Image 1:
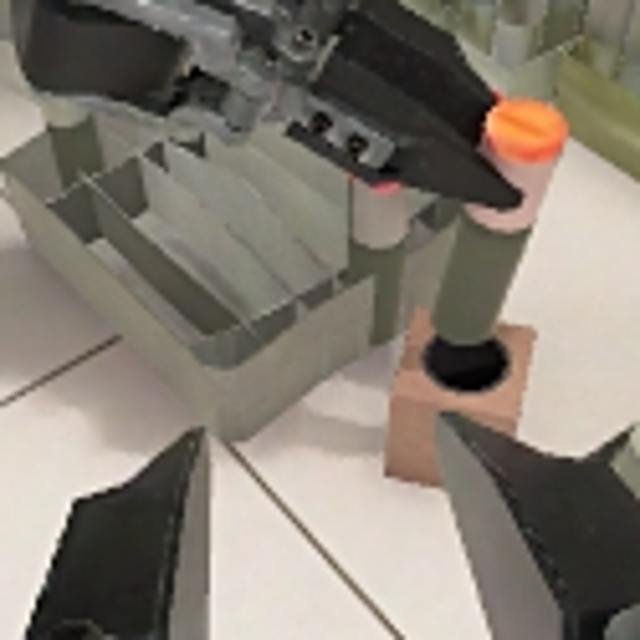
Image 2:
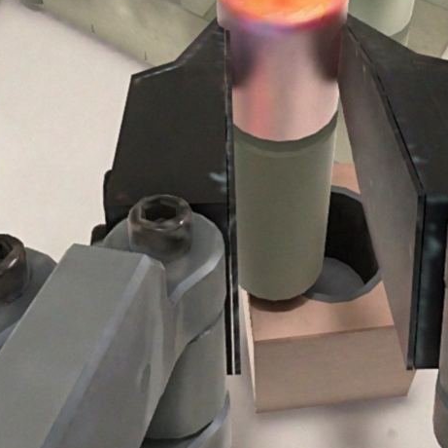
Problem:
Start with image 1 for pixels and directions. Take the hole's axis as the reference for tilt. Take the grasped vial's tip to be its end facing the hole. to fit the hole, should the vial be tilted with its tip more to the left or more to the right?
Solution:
right
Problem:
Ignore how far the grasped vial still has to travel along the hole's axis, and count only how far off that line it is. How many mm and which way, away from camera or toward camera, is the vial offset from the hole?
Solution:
12.4 mm away from the camera.
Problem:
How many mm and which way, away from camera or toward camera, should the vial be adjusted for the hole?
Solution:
12.4 mm toward the camera.
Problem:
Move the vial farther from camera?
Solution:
No
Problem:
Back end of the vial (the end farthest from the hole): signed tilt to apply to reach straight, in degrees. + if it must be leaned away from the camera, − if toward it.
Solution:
2°
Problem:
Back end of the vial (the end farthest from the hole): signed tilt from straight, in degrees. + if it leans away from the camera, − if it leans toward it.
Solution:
-2°
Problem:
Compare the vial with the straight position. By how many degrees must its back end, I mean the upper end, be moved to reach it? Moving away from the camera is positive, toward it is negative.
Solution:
+2°
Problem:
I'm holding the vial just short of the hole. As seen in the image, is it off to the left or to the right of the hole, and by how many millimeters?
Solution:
To the left, 3.2 mm
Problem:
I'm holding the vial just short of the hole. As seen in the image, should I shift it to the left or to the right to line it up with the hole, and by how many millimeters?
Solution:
To the right, 3.2 mm
